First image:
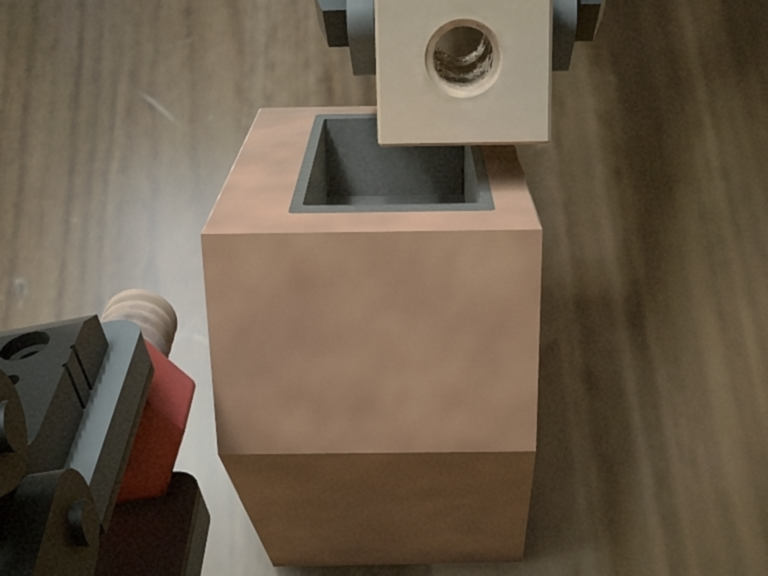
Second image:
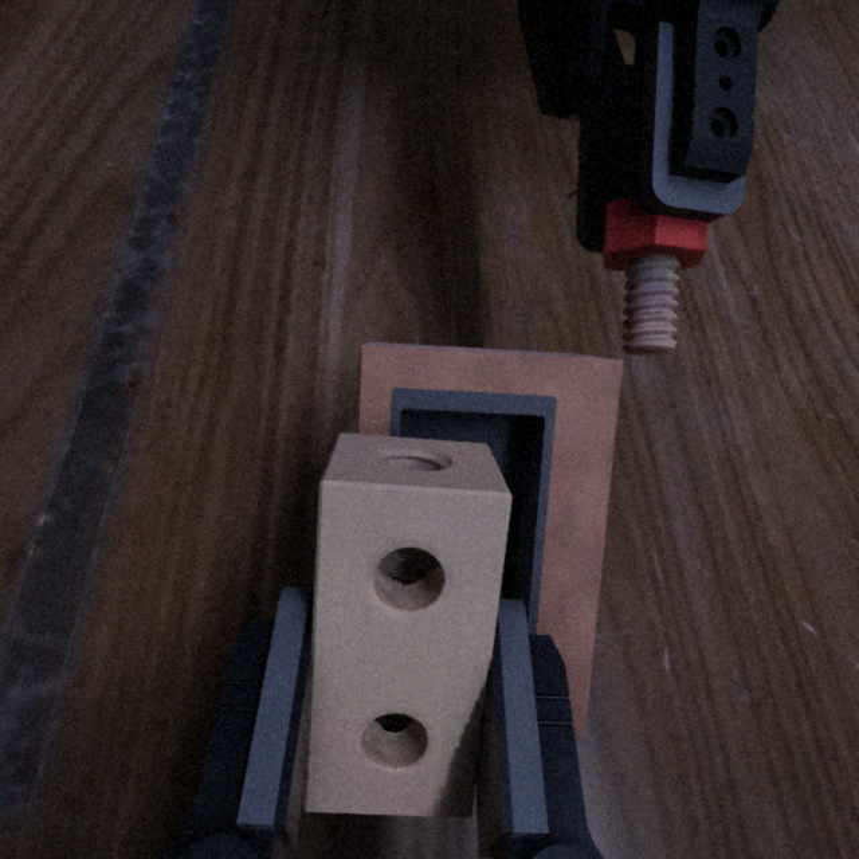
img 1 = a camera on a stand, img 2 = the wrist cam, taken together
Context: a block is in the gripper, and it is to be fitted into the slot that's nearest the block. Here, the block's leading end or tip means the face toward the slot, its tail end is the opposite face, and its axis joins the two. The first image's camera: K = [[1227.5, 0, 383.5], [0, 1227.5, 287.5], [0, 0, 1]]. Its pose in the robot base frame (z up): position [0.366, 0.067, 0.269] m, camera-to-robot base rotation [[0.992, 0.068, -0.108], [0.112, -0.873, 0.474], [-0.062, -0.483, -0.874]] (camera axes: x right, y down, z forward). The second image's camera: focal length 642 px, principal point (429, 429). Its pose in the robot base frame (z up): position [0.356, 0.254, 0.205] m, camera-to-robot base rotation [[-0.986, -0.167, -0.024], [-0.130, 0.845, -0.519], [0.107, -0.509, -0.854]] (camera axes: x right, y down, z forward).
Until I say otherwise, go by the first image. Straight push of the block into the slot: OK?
No. Tilt the block's tail end 5° nearer to the camera, pivoting on its leading end. Move the block 13 mm to the left and 4 mm nearer to the camera. Then guide it straight in.
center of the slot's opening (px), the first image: (393, 155)
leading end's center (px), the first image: (461, 119)
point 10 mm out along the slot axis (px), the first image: (392, 105)
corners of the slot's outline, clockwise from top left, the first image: (324, 118), (464, 116), (481, 203), (302, 205)
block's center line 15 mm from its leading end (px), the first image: (460, 42)
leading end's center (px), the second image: (401, 578)
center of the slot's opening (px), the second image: (464, 554)
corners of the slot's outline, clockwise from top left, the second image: (400, 408), (545, 415), (522, 688), (386, 684)
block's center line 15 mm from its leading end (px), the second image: (401, 616)
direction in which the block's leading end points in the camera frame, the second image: [-0.04, -0.25, 0.97]
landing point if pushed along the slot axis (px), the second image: (401, 568)
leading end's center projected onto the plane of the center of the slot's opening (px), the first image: (461, 149)
